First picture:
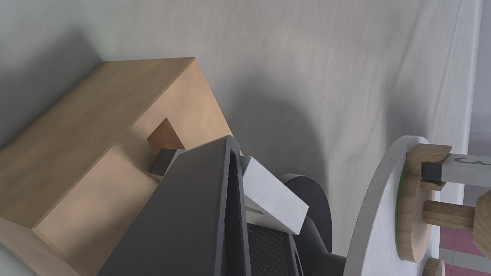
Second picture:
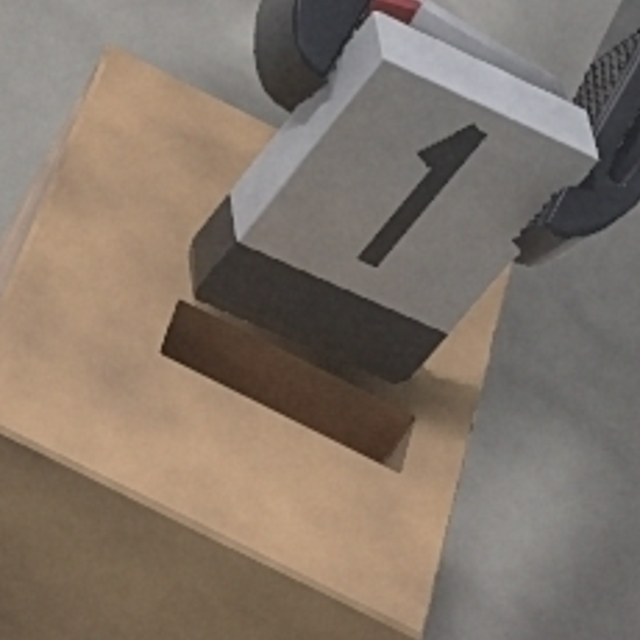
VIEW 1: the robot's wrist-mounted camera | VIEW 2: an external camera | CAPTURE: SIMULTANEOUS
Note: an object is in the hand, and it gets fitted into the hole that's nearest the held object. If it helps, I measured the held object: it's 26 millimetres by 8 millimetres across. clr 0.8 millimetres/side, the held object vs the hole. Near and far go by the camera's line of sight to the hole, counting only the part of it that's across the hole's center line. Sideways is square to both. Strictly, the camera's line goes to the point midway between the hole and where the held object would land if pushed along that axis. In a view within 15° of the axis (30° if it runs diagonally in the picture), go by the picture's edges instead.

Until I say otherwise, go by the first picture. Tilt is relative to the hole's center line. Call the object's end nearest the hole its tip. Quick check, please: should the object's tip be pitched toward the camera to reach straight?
Yes

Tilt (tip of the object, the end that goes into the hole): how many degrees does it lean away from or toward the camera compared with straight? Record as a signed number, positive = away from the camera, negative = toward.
9°

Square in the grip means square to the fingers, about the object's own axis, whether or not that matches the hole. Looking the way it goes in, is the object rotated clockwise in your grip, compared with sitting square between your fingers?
No

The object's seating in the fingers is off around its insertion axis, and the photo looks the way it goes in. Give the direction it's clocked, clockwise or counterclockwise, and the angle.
counterclockwise, 18°

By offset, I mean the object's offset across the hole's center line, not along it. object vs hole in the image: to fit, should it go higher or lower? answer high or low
high

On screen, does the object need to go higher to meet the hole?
Yes

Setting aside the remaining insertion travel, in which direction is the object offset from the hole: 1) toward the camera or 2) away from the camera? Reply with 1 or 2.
1

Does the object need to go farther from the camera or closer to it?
Farther from the camera, by 0.8 mm.

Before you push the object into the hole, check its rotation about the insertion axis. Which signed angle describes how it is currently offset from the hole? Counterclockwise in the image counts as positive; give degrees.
+17°

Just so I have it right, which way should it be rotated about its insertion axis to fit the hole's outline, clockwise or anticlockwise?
Clockwise

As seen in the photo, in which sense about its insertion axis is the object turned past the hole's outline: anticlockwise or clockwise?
anticlockwise
